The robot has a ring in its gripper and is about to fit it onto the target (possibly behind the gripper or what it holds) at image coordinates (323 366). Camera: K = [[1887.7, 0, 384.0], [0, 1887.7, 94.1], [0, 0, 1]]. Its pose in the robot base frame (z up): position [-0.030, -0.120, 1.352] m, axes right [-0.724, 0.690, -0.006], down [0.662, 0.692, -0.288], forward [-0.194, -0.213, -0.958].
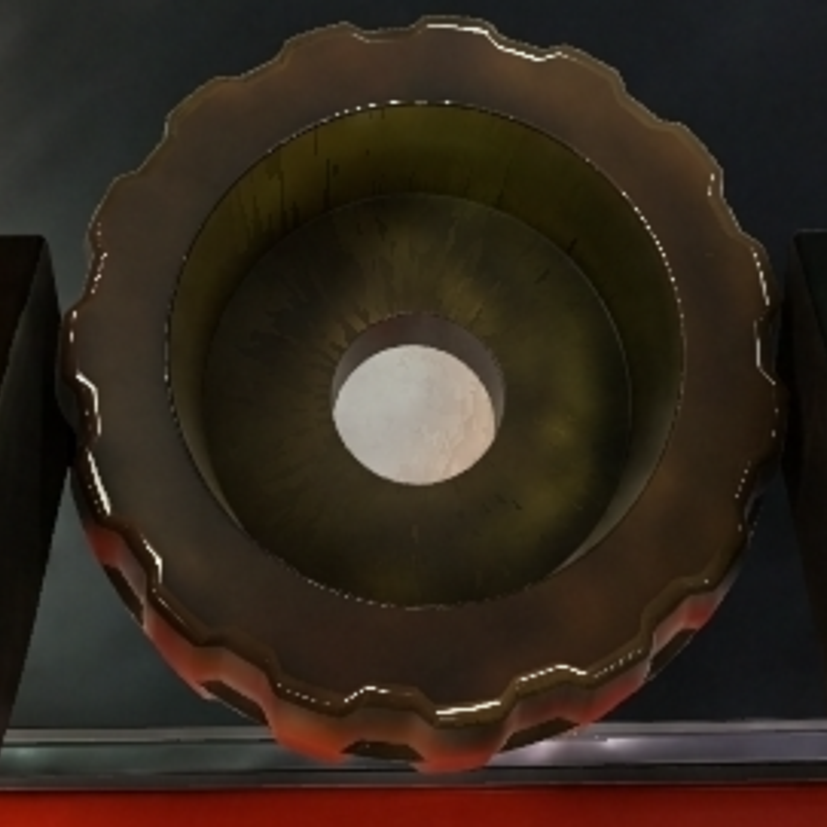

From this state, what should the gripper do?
Swing the ring's rear end 5 deg toward the bottom of the picture, pivoting on its bottom. Shift the ring 0.89 cm to the left and 0.71 cm toward the top of the picture. Then guide it straight on.
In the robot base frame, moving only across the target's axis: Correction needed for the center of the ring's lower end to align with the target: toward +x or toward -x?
+x
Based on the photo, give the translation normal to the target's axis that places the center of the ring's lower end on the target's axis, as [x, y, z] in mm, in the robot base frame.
[1.5, -11.2, 0.0]
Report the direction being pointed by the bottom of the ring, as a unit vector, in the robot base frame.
[0.08, 0.05, -1.00]
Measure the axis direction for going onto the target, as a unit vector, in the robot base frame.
[0.00, 0.00, -1.00]
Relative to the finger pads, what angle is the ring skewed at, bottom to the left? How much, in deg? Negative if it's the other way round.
+3
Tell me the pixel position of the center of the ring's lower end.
(413, 427)
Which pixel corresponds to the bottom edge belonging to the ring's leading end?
(415, 774)
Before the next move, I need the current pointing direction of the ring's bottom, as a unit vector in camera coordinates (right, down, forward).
[-0.02, 0.38, 0.93]
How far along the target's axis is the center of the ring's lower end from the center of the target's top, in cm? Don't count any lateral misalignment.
Hard to tell from nearly end-on: probably 0.00 to 1.90 cm. A side view would help.
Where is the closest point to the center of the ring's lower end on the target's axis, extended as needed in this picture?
(320, 352)
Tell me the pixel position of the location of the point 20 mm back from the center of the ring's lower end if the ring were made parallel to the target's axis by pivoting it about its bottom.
(415, 398)
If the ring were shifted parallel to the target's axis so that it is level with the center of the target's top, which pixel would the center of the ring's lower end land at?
(412, 437)
